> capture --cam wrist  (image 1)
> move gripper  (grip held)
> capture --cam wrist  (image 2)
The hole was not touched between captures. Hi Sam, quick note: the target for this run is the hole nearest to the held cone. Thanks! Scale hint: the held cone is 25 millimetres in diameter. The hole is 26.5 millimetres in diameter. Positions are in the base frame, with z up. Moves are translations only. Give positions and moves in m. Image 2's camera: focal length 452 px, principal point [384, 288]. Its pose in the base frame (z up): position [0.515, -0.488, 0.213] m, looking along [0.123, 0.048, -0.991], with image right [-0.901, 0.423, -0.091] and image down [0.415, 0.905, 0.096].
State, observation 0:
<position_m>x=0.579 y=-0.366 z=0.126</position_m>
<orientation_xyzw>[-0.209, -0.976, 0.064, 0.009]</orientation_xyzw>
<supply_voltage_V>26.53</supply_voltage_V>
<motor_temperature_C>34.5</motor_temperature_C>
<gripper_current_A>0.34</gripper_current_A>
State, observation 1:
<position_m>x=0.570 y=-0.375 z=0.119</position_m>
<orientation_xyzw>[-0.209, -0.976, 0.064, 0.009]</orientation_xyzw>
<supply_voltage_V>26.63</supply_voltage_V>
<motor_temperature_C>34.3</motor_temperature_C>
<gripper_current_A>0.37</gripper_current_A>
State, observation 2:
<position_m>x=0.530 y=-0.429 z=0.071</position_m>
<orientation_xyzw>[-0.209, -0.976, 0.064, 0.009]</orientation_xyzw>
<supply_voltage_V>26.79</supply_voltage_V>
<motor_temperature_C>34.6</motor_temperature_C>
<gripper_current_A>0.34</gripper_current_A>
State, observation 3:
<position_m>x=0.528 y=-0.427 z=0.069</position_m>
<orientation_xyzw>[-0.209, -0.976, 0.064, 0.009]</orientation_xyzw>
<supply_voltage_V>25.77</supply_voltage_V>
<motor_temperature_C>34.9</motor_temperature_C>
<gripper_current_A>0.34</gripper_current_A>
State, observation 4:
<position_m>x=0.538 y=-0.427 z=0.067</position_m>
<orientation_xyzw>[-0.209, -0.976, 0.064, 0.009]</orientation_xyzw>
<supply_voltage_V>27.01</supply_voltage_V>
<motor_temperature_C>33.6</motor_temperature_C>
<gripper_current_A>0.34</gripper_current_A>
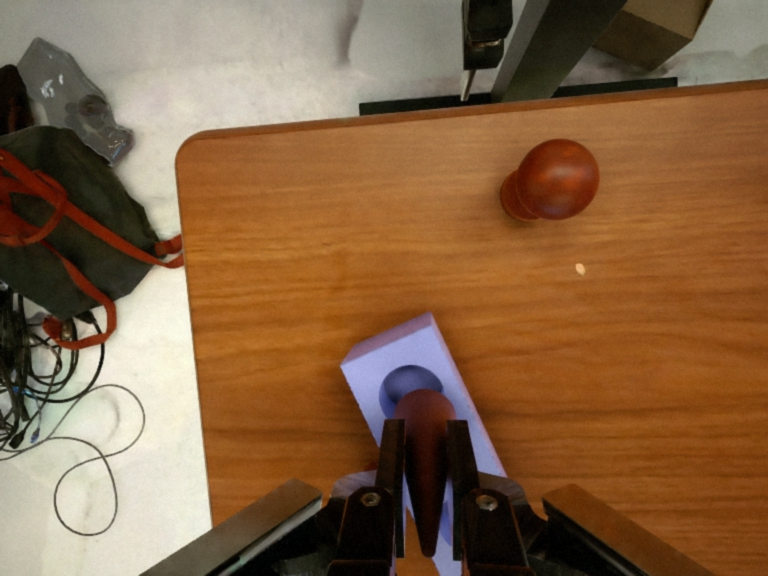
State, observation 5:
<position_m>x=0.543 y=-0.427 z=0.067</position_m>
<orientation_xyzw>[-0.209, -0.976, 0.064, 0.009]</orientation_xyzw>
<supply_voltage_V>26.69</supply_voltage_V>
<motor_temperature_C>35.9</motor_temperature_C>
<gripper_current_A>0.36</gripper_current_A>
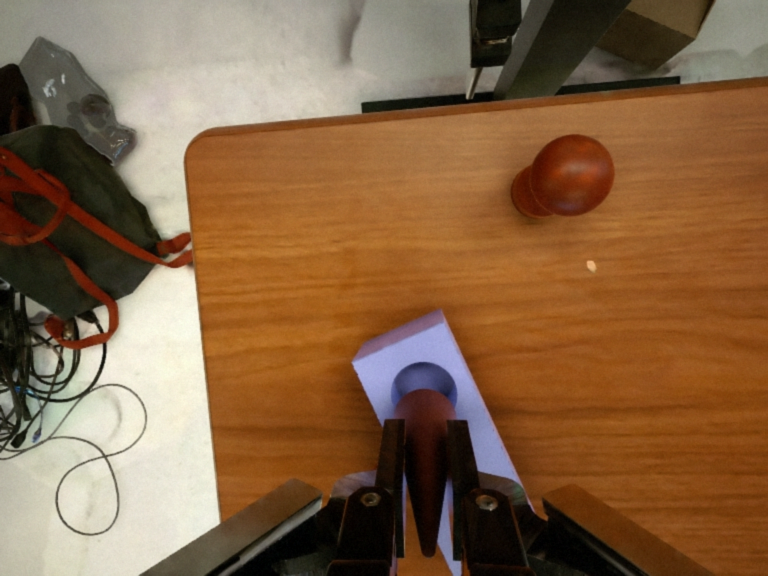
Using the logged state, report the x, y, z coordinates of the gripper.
x=0.543 y=-0.427 z=0.067
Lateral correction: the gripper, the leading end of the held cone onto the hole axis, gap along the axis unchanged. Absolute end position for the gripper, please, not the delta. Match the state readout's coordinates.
x=0.540 y=-0.435 z=0.067
